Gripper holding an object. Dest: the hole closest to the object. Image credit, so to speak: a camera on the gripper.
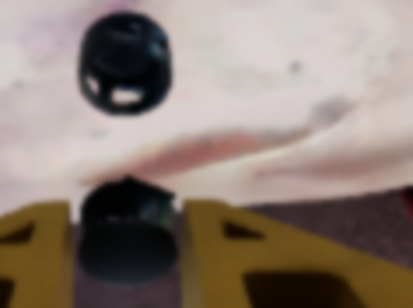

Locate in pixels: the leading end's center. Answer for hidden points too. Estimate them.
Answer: (127, 210)
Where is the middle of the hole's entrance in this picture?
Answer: (125, 83)
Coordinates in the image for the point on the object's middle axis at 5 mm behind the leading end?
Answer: (127, 241)
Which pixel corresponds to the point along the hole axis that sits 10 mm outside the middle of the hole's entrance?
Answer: (125, 124)
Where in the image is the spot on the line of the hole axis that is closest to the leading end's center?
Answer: (125, 202)
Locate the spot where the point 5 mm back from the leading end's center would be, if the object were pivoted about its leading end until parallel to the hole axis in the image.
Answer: (127, 241)
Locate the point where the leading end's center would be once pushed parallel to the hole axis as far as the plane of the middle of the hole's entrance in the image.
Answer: (126, 91)
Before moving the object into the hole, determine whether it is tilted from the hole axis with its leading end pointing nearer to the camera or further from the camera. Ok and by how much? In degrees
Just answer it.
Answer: Nearer, 1 degree
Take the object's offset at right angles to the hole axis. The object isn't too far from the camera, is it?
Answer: Yes, it is.
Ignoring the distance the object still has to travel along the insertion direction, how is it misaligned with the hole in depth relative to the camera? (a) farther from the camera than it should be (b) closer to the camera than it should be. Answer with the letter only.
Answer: a
